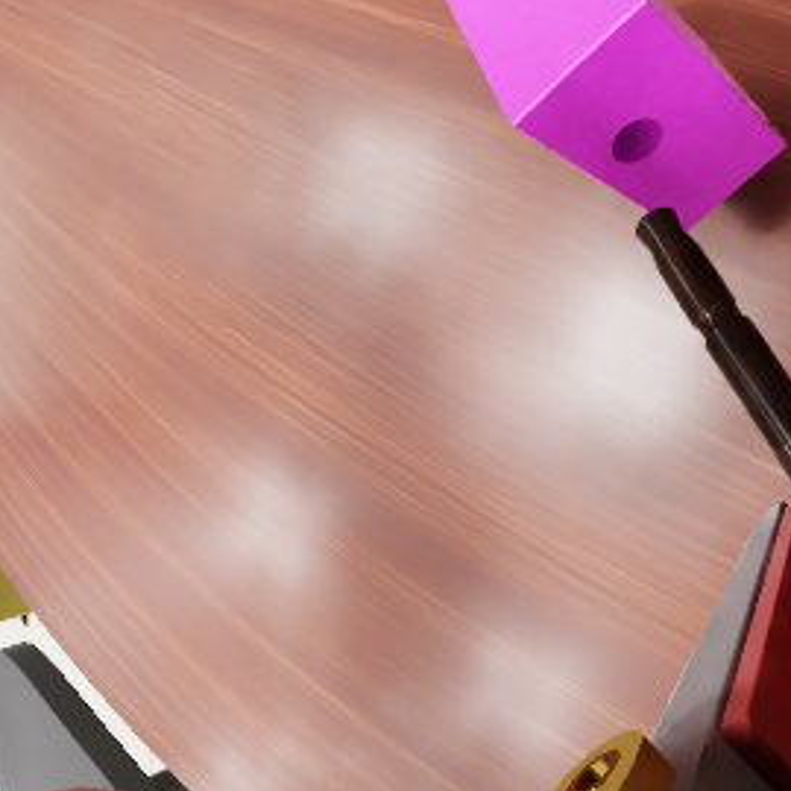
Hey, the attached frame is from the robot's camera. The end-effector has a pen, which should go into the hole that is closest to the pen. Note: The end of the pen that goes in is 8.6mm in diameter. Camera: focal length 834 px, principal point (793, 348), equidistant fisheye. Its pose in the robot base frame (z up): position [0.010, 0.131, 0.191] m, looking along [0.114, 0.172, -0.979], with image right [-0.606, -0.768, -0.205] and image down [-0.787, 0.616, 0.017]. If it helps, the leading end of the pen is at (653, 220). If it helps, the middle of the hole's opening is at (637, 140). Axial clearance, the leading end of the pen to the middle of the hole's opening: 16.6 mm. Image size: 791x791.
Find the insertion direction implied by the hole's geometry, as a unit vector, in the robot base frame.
[0.96, 0.00, -0.29]
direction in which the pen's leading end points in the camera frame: [-0.55, -0.79, 0.27]
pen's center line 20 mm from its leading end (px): (715, 313)

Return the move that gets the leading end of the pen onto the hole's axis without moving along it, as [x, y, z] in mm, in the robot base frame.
[-0.3, -5.0, -1.0]

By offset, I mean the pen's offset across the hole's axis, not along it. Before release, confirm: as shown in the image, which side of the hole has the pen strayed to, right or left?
Left

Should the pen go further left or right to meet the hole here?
right
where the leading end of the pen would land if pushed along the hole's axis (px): (613, 157)

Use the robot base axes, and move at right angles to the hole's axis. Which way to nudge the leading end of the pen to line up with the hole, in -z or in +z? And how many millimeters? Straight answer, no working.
-z, 1.0 mm
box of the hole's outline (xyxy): [611, 118, 663, 162]

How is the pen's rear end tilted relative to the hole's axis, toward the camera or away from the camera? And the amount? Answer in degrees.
away, 7.3°

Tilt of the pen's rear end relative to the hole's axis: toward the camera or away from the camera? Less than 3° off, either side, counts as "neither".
away
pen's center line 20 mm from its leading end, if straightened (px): (710, 308)
